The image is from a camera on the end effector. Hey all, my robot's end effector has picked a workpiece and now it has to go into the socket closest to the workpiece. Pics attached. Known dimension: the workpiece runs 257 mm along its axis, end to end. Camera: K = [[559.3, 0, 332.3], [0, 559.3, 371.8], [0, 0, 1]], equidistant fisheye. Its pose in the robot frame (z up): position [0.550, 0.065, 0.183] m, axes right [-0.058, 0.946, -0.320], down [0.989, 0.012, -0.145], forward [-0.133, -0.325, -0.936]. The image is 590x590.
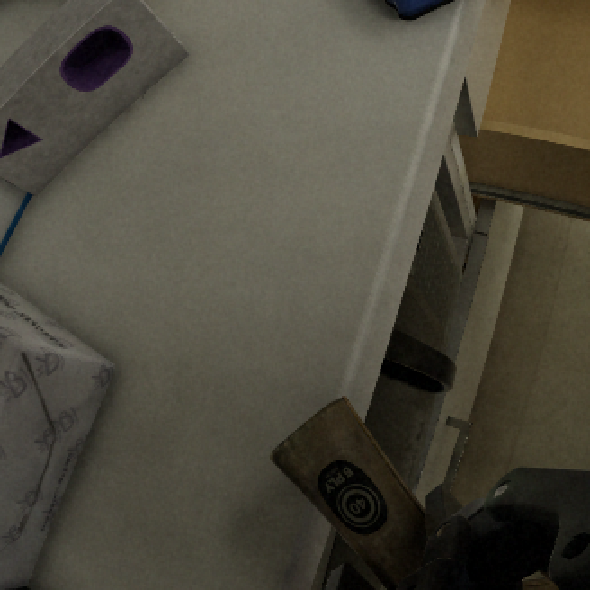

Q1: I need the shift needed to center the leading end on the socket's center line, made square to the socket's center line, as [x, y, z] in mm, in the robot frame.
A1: [-0.1, 0.2, -0.3]
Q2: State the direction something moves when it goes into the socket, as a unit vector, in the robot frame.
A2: [-0.81, -0.59, 0.00]
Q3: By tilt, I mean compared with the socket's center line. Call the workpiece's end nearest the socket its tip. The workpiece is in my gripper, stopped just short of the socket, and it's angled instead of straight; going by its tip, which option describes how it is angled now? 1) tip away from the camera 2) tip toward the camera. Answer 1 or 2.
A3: 2
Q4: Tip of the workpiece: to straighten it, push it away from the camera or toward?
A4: Away
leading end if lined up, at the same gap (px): (306,425)
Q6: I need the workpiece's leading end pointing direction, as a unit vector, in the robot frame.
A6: [-0.76, -0.63, 0.15]
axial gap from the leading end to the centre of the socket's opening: 0.243 m
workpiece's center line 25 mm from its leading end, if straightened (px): (344,487)
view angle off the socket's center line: 33 degrees
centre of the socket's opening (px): (96,59)
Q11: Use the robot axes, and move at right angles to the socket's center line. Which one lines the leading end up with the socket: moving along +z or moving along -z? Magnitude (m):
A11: 0.000 m
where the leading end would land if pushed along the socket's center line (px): (96,59)
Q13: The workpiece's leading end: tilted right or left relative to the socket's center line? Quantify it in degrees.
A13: 6 degrees left
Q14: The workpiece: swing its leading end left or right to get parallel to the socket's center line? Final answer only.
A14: right
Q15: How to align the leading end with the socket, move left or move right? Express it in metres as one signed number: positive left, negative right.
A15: 0.000
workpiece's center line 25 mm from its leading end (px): (350,484)
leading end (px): (305,425)
